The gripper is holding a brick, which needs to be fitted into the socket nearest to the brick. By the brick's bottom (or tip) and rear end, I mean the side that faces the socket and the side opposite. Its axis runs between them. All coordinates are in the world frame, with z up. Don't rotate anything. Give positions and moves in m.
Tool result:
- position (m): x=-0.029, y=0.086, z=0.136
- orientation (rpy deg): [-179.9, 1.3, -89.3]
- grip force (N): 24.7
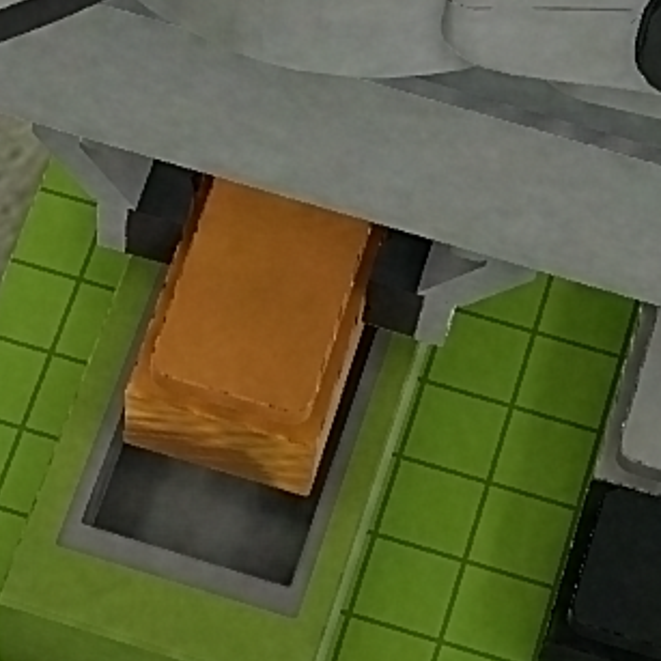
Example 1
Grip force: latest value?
24.7 N
